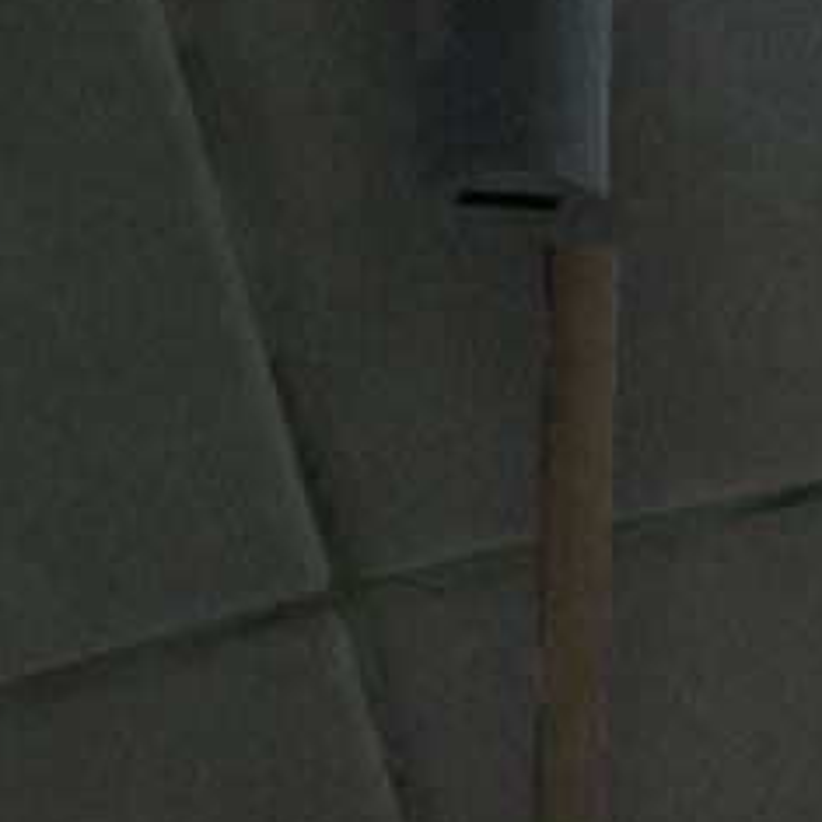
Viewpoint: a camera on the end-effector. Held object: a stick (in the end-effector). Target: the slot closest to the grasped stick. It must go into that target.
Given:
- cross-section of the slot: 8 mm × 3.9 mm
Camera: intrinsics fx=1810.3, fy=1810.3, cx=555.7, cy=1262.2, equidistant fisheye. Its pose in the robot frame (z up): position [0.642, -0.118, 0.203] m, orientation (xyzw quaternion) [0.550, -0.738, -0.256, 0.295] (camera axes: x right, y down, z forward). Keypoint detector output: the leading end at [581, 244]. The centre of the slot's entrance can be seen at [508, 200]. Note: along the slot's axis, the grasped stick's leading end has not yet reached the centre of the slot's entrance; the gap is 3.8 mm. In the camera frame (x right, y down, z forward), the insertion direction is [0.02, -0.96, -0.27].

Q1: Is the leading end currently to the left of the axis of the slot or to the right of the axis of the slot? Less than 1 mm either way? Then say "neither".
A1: right
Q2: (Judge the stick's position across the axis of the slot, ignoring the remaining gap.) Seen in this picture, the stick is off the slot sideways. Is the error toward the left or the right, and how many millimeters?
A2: Toward the right, 6 mm
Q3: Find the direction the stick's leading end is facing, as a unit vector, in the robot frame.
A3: [0.92, -0.28, -0.29]
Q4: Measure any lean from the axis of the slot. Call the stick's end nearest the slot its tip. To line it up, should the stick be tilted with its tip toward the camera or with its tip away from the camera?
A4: Tilt it 12° with its tip away from the camera.
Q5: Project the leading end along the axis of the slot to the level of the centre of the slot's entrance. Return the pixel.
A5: [582, 198]
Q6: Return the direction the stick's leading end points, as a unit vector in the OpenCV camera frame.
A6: [0.02, -0.88, -0.47]
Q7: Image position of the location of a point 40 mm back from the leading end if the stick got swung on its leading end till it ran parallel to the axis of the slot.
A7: [570, 750]
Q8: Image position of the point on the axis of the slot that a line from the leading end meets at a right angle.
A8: [507, 245]
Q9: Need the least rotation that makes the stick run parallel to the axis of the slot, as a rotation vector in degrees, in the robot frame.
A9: [3, 12, -2]
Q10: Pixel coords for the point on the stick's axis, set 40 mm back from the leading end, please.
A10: [569, 740]
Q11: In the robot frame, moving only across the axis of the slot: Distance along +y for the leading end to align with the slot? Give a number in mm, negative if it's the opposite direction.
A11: 5
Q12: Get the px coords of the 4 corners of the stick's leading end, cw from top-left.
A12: [544, 243], [549, 242], [619, 245], [613, 246]
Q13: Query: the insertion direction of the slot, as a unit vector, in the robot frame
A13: [0.83, -0.29, -0.48]
